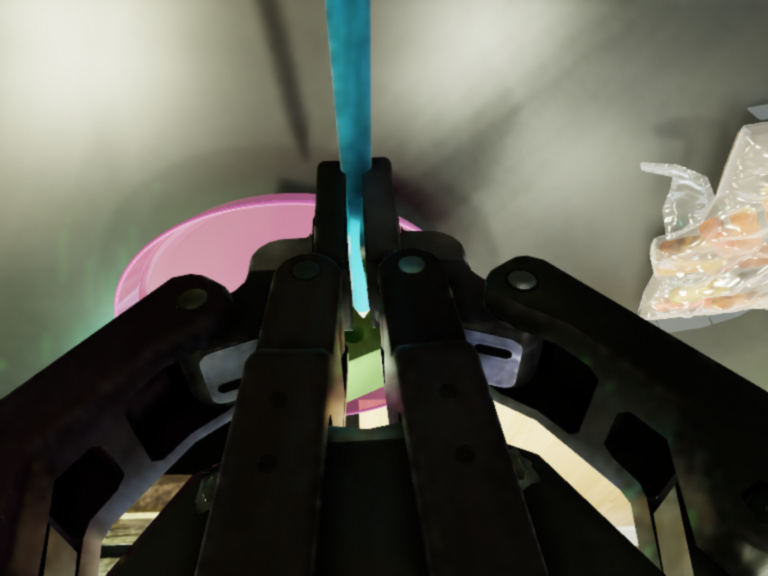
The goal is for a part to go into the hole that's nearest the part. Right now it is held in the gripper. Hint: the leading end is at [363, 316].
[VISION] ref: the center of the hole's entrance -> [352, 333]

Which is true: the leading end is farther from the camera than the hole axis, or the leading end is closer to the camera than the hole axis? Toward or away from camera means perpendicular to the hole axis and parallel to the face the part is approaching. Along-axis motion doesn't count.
Closer
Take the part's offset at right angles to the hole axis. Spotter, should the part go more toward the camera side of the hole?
No
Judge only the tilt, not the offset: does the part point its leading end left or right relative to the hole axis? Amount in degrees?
Right, 5 degrees
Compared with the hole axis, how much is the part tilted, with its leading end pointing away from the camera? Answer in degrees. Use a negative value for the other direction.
18
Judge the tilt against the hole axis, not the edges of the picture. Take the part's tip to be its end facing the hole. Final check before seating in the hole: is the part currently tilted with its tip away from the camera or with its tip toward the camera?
It is tilted with its tip 18° away from the camera.
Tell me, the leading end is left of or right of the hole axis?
Right
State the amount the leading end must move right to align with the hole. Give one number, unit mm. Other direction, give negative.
-3
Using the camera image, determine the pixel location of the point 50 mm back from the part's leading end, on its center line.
[360, 261]
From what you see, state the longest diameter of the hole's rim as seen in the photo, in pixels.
24 px
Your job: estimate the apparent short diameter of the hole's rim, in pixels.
19 px
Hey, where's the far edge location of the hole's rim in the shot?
[354, 323]
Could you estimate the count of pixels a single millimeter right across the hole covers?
2.4
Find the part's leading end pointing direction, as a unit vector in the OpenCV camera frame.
[-0.02, 0.39, 0.92]
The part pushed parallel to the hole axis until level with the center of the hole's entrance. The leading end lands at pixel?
[358, 338]
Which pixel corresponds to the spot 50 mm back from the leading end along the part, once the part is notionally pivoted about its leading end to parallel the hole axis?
[382, 225]
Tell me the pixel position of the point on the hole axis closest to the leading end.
[356, 311]
